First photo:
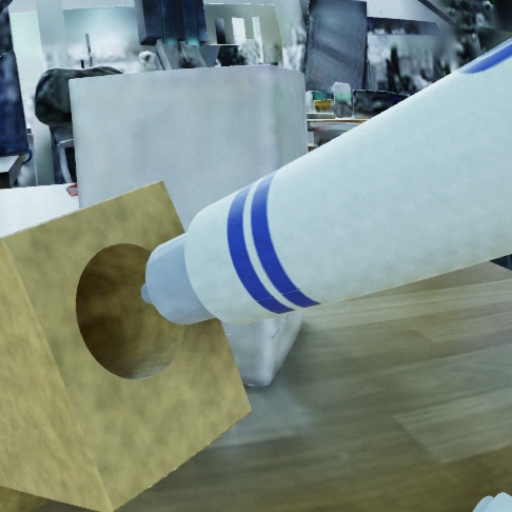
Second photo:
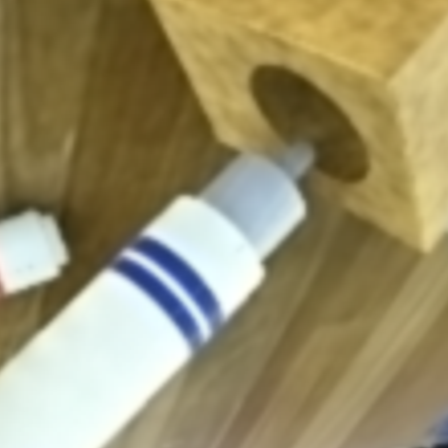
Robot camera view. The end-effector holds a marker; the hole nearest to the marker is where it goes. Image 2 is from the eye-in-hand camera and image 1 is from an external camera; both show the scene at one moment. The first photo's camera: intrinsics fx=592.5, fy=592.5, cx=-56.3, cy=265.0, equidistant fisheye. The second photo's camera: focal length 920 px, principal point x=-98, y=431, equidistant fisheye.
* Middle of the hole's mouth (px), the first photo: x=134, y=310
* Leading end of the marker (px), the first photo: x=145, y=294
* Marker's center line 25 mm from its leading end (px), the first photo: x=275, y=246
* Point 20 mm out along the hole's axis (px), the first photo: x=236, y=281
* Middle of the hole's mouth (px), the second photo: x=308, y=124
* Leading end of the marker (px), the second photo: x=309, y=146
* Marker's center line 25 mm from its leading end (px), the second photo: x=179, y=280
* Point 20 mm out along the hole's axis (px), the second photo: x=206, y=231
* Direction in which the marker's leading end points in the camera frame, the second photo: [0.71, -0.70, -0.04]
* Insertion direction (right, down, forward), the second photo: [0.70, -0.71, -0.10]
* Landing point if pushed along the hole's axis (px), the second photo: x=319, y=135
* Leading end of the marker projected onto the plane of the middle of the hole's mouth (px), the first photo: x=136, y=297

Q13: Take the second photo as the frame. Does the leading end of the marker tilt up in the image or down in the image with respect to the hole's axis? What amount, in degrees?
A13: 0 degrees

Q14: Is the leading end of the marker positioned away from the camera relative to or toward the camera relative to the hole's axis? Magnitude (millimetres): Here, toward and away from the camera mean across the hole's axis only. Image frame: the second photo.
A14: 0.1 mm away

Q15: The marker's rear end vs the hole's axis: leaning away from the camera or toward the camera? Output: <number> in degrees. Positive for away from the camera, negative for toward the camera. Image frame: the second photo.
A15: -4

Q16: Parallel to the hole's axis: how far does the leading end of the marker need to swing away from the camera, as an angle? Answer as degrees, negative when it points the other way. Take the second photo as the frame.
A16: -4

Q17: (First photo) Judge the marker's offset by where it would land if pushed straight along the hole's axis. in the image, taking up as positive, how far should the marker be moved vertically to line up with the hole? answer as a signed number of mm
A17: -1.7 mm

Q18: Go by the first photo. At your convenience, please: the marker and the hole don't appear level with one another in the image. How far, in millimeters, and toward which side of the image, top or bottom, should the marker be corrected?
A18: Toward the bottom, 1.7 mm

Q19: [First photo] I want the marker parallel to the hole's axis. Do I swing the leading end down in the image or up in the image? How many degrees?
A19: 1 degree up
